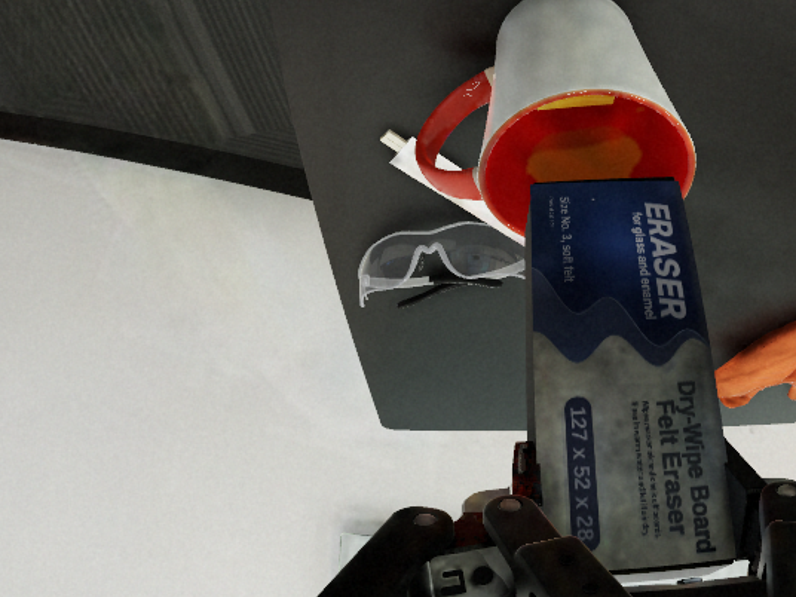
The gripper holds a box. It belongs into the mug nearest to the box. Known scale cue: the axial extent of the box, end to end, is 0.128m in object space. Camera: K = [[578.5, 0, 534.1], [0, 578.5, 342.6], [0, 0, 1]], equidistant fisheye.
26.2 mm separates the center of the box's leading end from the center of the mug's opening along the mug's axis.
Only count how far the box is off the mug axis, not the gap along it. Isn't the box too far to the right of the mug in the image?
Yes
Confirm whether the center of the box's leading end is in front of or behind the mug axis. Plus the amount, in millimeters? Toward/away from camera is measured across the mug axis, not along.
In front, 12 mm
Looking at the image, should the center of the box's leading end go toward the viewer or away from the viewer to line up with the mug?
Away
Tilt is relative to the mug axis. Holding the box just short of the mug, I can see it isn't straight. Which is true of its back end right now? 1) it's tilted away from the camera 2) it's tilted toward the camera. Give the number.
1
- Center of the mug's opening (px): [588, 179]
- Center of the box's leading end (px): [597, 205]
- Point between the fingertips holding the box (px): [619, 464]
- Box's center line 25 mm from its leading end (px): [605, 260]
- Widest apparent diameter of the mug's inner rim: 206 px
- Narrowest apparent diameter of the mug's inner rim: 148 px
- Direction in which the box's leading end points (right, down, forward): [-0.05, -0.88, 0.48]
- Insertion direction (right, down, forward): [-0.05, -0.86, 0.51]
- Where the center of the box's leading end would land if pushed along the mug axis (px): [589, 157]
